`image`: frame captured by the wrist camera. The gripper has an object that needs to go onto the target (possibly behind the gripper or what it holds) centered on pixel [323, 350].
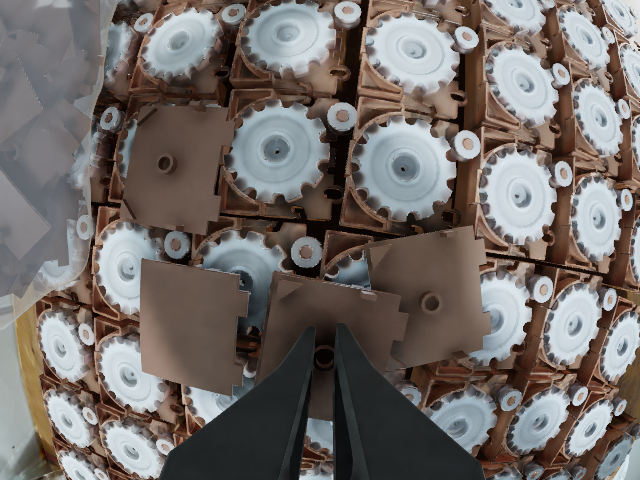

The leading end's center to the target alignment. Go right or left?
left
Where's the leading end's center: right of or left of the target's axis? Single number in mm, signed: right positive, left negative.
2.9
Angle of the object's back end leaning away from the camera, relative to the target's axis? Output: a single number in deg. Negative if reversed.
-4
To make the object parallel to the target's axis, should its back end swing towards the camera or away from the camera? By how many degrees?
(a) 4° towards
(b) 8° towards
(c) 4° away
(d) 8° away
c
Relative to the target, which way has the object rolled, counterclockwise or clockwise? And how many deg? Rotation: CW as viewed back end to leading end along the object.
counterclockwise, 1°
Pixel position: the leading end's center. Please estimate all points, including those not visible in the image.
(330, 356)
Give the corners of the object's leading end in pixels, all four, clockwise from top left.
(277, 273), (410, 297), (378, 424), (255, 404)
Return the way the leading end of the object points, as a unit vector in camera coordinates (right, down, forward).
[0.02, 0.04, 1.00]
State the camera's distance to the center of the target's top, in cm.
13.0 cm
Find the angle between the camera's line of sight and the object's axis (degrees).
19°
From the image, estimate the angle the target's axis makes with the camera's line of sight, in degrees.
22°
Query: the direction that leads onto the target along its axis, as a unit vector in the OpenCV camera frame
[0.04, -0.03, 1.00]
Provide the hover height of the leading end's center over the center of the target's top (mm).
5.5 mm
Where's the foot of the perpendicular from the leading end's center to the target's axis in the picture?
(323, 355)
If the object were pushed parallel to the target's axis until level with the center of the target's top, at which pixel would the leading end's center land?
(331, 351)
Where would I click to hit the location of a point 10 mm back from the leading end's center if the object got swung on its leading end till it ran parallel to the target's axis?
(330, 366)
